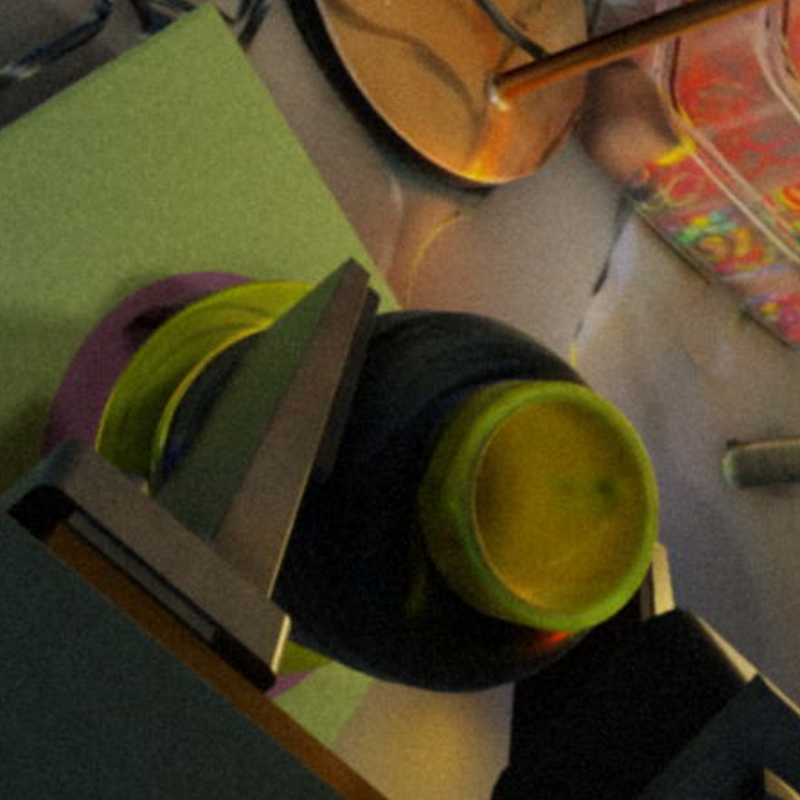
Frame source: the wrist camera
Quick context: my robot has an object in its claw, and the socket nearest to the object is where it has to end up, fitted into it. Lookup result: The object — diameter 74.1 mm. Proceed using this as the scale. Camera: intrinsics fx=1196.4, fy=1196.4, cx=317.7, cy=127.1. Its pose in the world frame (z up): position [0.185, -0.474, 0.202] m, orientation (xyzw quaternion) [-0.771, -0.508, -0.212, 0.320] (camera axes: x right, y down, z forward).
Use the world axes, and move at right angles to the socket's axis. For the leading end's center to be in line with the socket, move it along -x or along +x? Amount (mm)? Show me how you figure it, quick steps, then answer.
Move down in the image ≈ 0.6 mm, along [0.92, -0.39, 0.00]
Move farther from the camera ≈ -3.1 mm, along [0.39, 0.92, 0.00]
x: 0.6 × 0.92 + -3.1 × 0.39 = -0.7 mm
So: 0.7 mm -x
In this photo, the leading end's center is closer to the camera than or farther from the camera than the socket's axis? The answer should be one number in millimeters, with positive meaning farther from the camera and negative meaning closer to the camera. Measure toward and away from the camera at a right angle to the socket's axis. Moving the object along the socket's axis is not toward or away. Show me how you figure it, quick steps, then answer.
Leading end at [280, 469], socket at [229, 479]
Gap along the axis ≈ 12.6 mm
Pushed straight in, it lands at [241, 474]
Its miss has a component of 12.3 px farther from the camera
Scale that way ≈ 3.96 px/mm
Offset = 12.3 / 3.96 = 3.1 mm
So: +3.1
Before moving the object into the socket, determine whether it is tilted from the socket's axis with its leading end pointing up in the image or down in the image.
up
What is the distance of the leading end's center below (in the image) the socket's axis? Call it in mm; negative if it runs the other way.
-0.6
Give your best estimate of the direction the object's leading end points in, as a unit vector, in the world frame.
[0.06, 0.33, -0.94]
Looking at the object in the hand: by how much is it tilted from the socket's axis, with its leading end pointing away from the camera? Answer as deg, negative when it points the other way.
+19
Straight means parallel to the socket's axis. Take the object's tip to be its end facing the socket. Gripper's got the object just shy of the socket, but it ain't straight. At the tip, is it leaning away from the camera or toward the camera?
Away
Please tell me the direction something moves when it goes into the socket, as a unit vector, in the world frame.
[0.00, 0.00, -1.00]
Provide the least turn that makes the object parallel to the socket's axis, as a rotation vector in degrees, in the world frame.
[-19, 3, 0]
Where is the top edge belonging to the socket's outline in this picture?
[212, 290]
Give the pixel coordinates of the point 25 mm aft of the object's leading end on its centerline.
[330, 474]
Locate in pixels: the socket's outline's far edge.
[366, 462]
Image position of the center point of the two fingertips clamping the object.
[454, 450]
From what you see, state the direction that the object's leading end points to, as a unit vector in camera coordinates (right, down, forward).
[-0.38, 0.22, 0.90]
